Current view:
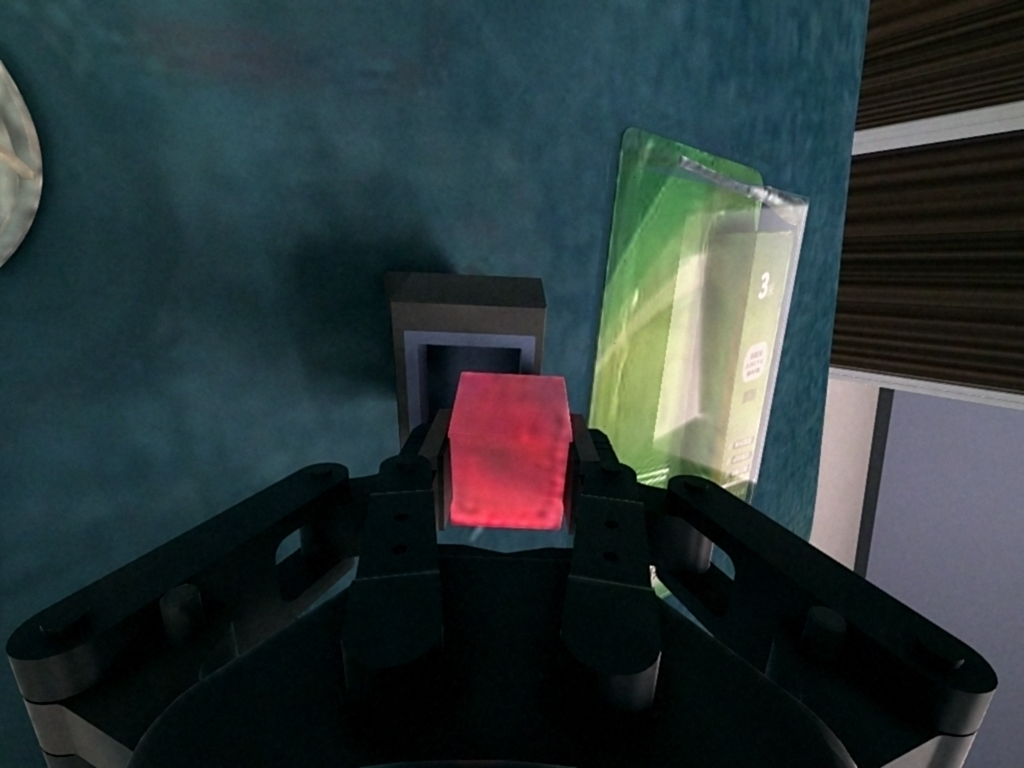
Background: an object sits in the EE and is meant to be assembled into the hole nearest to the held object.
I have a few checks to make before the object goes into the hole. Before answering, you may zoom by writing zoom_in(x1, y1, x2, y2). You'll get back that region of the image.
zoom_in(350, 240, 710, 600)
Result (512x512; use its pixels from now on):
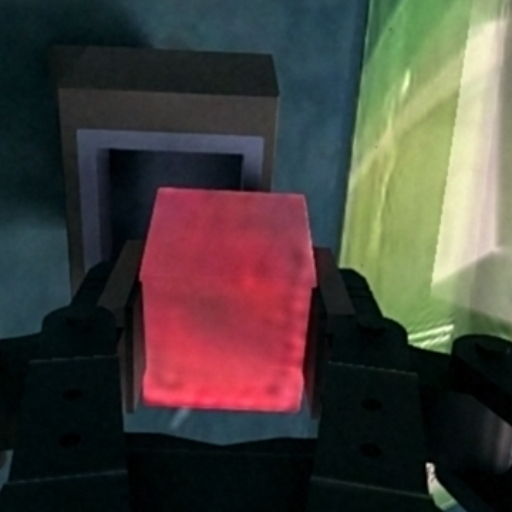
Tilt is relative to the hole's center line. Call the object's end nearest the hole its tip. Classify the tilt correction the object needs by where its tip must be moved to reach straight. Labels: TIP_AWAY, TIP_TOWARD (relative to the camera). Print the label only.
TIP_AWAY
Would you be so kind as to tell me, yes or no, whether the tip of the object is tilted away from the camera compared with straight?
No
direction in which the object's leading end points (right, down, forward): [0.02, -0.52, 0.85]
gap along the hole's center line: 5.3 mm
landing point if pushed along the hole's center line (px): (228, 242)
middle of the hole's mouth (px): (170, 220)
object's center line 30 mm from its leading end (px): (225, 335)
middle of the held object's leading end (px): (228, 253)
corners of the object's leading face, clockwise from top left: (158, 186), (304, 193), (290, 312), (160, 306)
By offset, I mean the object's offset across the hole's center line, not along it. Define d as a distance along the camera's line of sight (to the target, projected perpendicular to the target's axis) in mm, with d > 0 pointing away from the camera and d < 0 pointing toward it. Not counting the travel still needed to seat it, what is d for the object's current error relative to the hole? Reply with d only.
4.7
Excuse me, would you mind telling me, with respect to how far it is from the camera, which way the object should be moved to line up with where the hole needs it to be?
Nearer the camera
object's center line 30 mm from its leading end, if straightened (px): (226, 324)
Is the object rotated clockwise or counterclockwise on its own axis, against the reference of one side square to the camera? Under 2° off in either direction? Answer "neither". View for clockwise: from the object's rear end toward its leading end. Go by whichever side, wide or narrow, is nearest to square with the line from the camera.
neither
